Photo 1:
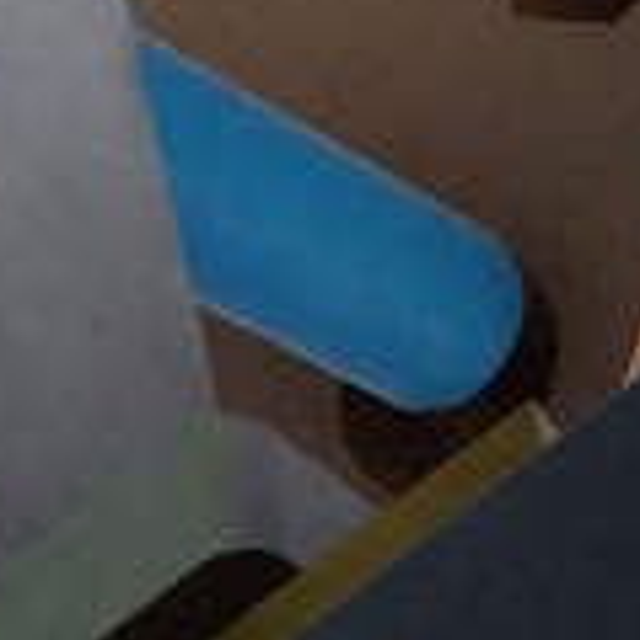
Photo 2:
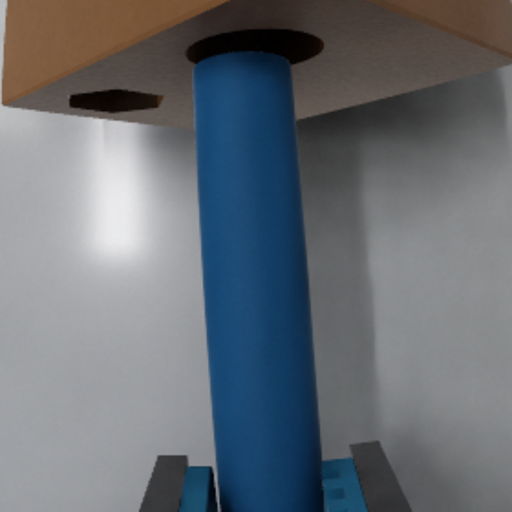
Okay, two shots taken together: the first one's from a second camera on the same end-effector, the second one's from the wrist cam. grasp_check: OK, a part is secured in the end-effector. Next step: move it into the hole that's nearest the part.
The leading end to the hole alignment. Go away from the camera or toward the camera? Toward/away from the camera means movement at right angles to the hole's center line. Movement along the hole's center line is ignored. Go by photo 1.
Toward
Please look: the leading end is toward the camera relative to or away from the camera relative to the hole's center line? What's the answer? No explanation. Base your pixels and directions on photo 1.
Away
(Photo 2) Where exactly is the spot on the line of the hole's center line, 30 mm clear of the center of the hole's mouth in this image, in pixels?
(271, 303)
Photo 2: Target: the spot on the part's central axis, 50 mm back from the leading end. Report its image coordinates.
(270, 473)
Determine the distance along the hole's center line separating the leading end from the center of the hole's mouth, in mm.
1.1 mm
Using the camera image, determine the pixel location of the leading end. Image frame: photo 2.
(241, 66)
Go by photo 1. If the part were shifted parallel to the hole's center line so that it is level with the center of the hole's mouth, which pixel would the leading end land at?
(454, 325)
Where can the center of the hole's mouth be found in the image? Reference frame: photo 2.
(255, 51)
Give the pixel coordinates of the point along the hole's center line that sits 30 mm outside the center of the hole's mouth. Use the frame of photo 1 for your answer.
(135, 193)
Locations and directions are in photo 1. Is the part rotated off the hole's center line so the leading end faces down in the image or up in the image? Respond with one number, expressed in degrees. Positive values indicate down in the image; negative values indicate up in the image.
-1.3
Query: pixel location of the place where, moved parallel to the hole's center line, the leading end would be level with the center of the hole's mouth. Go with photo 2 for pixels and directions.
(241, 58)
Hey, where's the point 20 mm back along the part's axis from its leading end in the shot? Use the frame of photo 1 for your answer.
(246, 211)
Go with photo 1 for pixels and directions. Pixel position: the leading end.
(444, 319)
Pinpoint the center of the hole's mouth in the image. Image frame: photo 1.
(446, 371)
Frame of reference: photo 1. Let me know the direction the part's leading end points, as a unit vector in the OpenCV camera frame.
[0.64, 0.39, 0.66]
